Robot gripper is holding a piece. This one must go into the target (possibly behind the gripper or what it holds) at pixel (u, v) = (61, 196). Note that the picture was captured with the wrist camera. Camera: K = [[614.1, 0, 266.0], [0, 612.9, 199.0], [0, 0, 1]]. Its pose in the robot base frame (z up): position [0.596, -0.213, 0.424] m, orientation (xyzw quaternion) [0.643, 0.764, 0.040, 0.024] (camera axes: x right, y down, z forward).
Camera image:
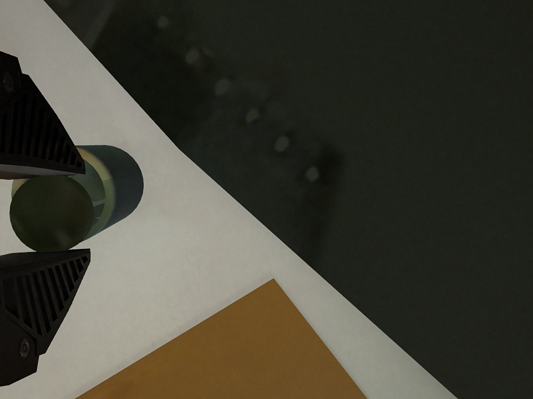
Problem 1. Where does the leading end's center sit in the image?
(55, 212)

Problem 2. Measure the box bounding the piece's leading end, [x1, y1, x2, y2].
[17, 173, 94, 250]

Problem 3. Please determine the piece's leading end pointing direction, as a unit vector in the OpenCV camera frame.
[0.02, -0.11, 0.99]

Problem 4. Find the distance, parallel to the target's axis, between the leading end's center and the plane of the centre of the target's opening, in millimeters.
26 mm

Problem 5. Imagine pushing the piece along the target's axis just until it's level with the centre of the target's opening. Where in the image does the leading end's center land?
(78, 204)

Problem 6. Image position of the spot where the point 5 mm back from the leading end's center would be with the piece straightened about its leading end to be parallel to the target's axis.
(50, 214)

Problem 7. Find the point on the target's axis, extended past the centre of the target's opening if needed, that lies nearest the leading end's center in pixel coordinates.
(37, 202)

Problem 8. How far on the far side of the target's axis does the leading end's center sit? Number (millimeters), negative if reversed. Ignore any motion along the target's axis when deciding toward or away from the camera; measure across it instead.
-5

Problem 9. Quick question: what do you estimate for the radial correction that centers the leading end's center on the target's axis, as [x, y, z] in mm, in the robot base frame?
[-2.2, -6.7, 0.0]

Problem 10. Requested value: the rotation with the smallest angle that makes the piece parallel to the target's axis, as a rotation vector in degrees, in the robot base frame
[-2, -1, 0]

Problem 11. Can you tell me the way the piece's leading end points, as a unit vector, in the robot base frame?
[-0.02, 0.03, -1.00]

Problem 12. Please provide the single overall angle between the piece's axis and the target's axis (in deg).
2.3
